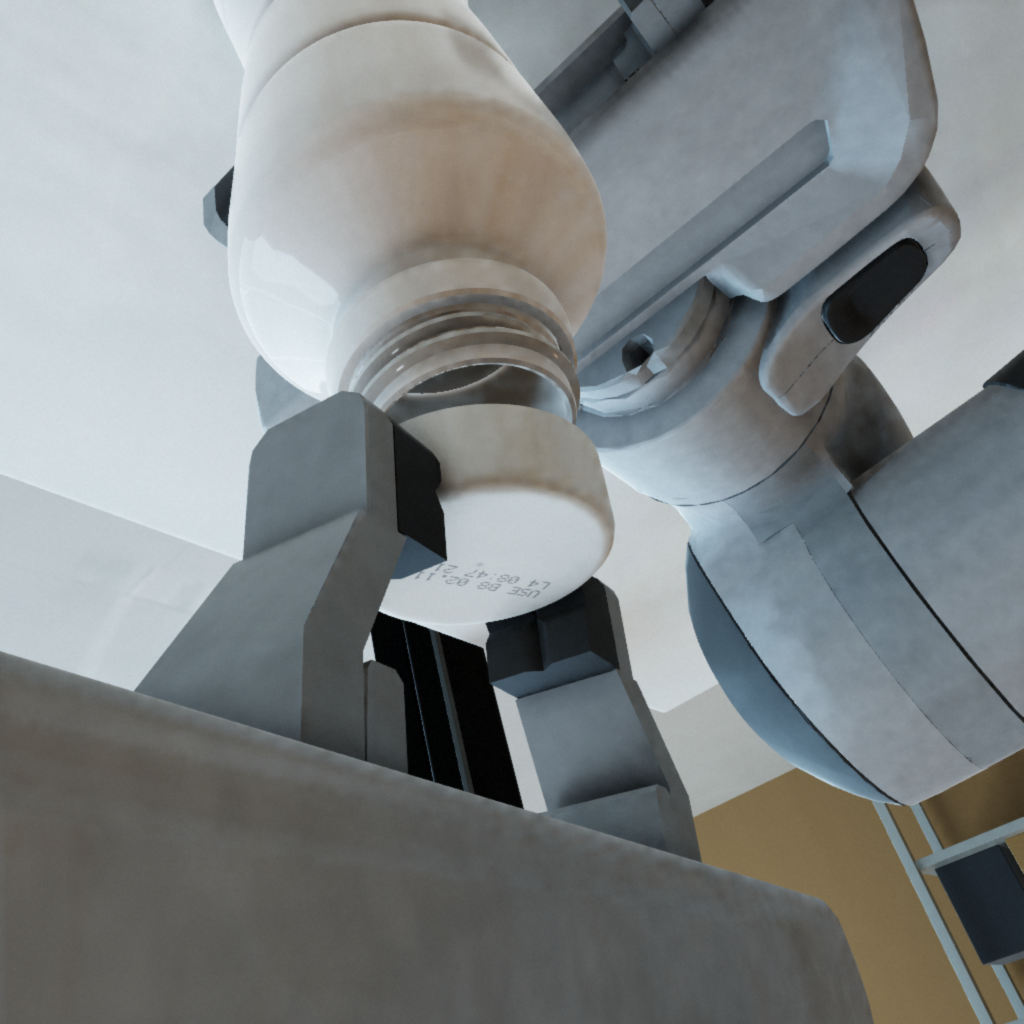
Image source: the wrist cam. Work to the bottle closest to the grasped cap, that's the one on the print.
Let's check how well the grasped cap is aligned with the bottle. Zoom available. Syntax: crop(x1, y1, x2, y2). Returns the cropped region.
crop(270, 240, 690, 660)
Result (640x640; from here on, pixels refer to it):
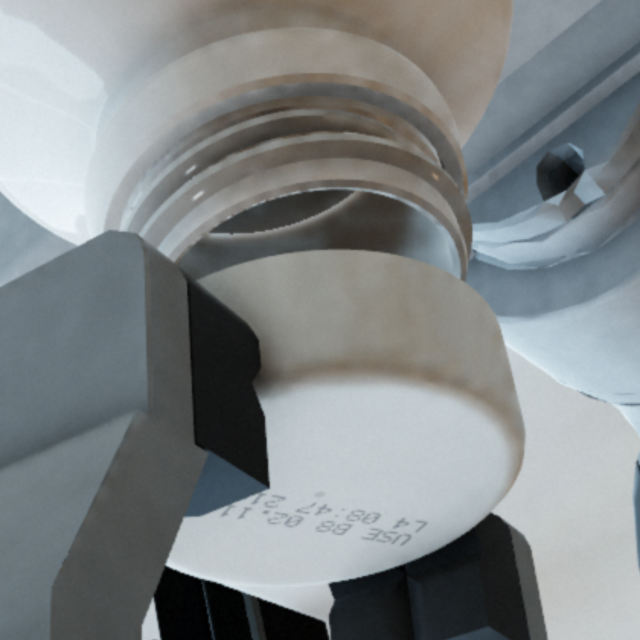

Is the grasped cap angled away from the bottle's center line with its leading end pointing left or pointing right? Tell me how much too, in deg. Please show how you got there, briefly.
Leading end at (304, 379)
10 mm back along its center line: (319, 467)
If it were straight, that would be at (327, 462)
The difference has a component of 9.1 px left
At about 10.94 px/mm, that's 9.1 / 10.94 = 0.8 mm
Its tail end leans asin(0.8 / 10) = 5° that way, so its leading end points right
So: right, 5 degrees

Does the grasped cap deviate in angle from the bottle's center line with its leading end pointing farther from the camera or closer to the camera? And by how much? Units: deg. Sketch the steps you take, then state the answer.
Leading end at (304, 379)
10 mm back along its center line: (319, 467)
If it were straight, that would be at (327, 462)
The difference has a component of 3.1 px farther from the camera
At about 6.17 px/mm, that's 3.1 / 6.17 = 0.5 mm
Its tail end leans asin(0.5 / 10) = 3° that way, so its leading end points closer to the camera
So: closer, 3 degrees

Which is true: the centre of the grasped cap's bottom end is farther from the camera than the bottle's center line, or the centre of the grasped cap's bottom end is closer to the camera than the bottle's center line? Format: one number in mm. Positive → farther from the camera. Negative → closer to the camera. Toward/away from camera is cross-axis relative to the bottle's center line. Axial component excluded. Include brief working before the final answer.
Leading end at (304, 379), bottle at (309, 305)
Gap along the axis ≈ 8.8 mm
Pushed straight on, it lands at (285, 312)
Its miss has a component of 0.5 px farther from the camera
Scale that way ≈ 6.61 px/mm
Offset = 0.5 / 6.61 = 0.1 mm
So: +0.1

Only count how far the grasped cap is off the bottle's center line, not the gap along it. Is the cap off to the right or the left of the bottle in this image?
The left

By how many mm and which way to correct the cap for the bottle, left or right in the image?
2.4 mm right

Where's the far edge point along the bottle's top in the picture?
(335, 402)

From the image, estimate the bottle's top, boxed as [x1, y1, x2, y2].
[141, 179, 470, 411]
